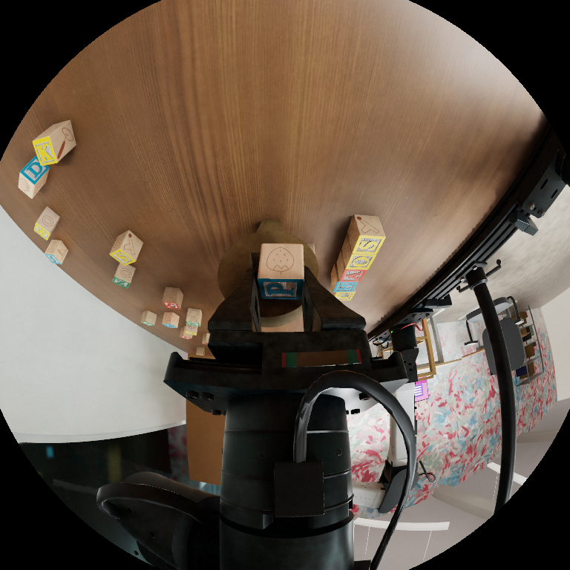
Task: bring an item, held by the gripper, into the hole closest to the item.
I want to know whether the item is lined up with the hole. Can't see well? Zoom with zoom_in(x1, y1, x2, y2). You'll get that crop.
zoom_in(220, 220, 370, 370)
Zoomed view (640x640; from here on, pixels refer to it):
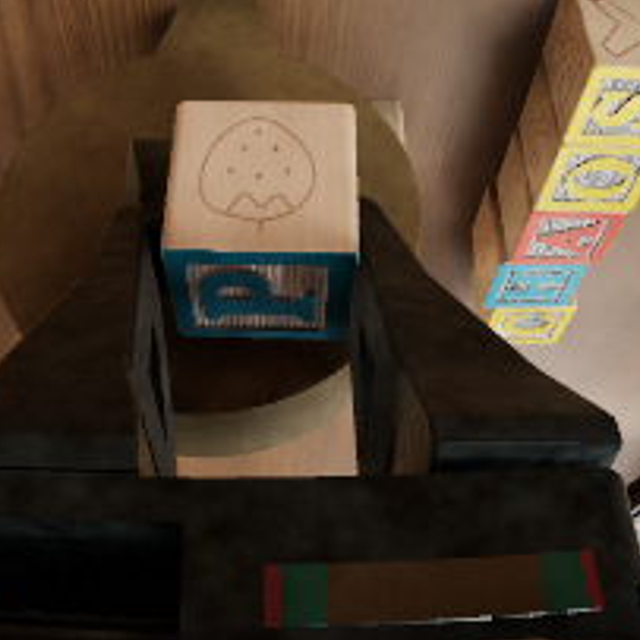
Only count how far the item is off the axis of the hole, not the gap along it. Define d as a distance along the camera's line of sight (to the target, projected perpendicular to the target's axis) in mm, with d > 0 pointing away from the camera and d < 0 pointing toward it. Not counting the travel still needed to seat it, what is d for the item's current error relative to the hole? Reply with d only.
-20
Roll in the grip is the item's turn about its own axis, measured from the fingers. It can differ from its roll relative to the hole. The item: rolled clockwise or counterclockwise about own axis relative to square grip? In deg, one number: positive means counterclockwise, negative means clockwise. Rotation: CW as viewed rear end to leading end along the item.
-2
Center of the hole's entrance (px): [203, 205]
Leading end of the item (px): [265, 266]
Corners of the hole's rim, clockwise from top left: [129, 139], [287, 139], [285, 279], [112, 277]
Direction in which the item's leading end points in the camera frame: [0.01, 0.50, 0.87]
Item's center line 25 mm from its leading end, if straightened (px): [262, 191]
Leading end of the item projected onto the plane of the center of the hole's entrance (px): [266, 285]
